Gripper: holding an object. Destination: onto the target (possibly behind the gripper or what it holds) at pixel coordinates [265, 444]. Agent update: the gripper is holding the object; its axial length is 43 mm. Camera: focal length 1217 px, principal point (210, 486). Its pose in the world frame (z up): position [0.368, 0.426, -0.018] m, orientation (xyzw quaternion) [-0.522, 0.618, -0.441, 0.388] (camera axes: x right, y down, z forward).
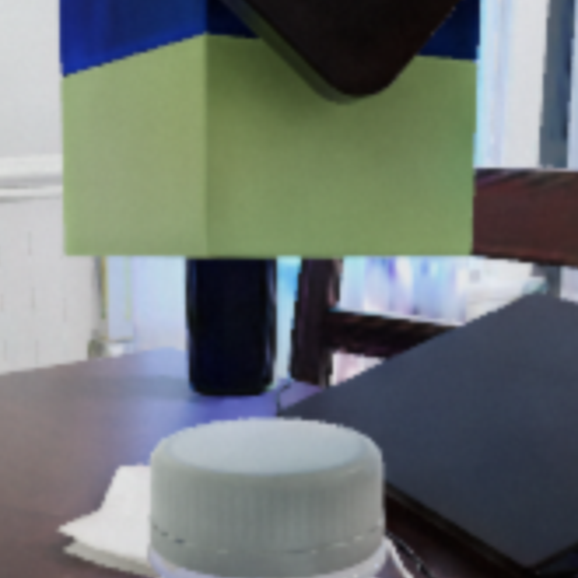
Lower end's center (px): (258, 256)
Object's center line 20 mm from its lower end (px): (260, 61)
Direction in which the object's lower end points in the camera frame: [0.00, 0.98, 0.19]
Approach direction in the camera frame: [0.02, 0.95, 0.31]
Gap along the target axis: 23 mm
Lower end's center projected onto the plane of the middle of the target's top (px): (260, 463)
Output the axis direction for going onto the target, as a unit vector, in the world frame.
[0.00, 0.00, -1.00]
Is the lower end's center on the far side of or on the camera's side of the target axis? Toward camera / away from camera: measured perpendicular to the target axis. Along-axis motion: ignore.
Camera's side
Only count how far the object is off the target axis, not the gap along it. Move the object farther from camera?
Yes
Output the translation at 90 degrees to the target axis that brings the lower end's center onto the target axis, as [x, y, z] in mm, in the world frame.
[7.4, -2.1, 0.0]
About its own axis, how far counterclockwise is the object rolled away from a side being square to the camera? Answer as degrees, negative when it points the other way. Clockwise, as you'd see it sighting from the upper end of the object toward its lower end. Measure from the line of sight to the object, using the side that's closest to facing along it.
+32.4
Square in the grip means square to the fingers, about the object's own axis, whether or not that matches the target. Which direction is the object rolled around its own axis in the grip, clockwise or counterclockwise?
Counterclockwise
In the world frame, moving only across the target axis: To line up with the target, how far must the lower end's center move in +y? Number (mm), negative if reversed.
-2
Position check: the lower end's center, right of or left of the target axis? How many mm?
Left, 1 mm
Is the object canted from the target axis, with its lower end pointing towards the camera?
Yes
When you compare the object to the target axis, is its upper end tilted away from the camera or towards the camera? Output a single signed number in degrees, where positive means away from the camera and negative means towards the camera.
+7.1
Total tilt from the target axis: 7.1°
